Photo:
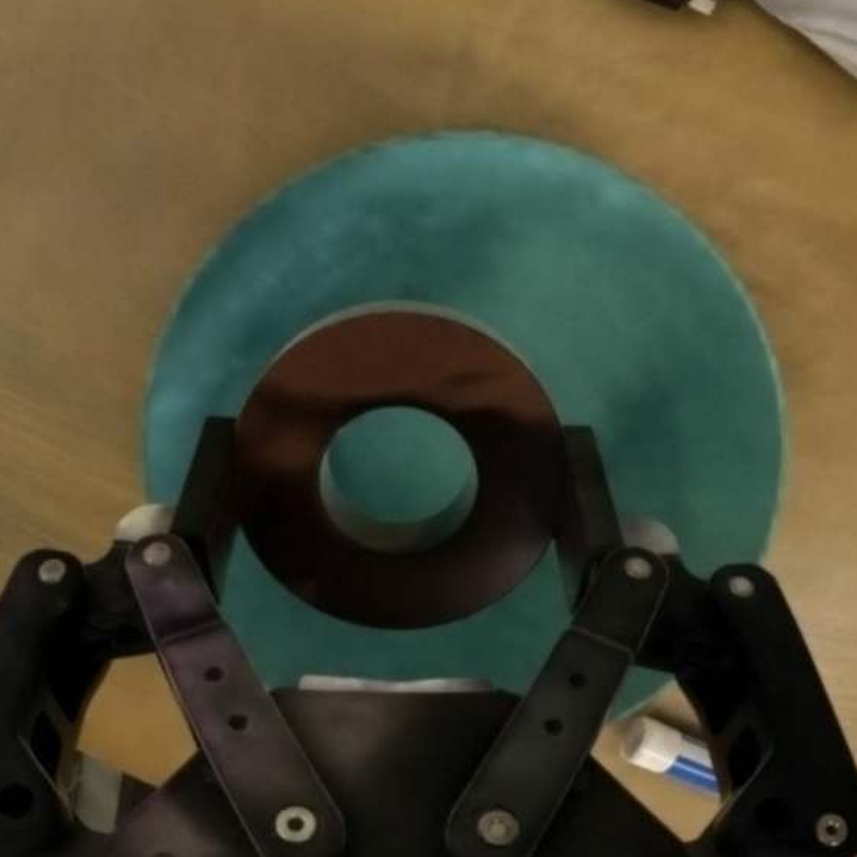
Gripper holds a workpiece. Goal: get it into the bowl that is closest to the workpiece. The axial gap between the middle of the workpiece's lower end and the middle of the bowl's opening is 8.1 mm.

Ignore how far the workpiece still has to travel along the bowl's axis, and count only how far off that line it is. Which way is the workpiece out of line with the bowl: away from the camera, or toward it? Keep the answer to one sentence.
It is out of line toward the camera.
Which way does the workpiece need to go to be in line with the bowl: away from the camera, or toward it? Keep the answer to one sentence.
It needs to go away from the camera.
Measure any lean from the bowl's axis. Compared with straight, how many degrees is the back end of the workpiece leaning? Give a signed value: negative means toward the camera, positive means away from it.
+2°
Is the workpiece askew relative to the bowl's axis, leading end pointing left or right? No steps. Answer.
left
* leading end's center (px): (399, 455)
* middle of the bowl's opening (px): (455, 478)
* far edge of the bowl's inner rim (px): (352, 732)
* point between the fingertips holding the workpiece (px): (398, 435)
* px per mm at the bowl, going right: 4.0
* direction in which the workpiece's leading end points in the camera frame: [-0.01, -0.18, 0.98]
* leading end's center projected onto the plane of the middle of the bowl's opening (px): (403, 447)
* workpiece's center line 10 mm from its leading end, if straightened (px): (393, 466)
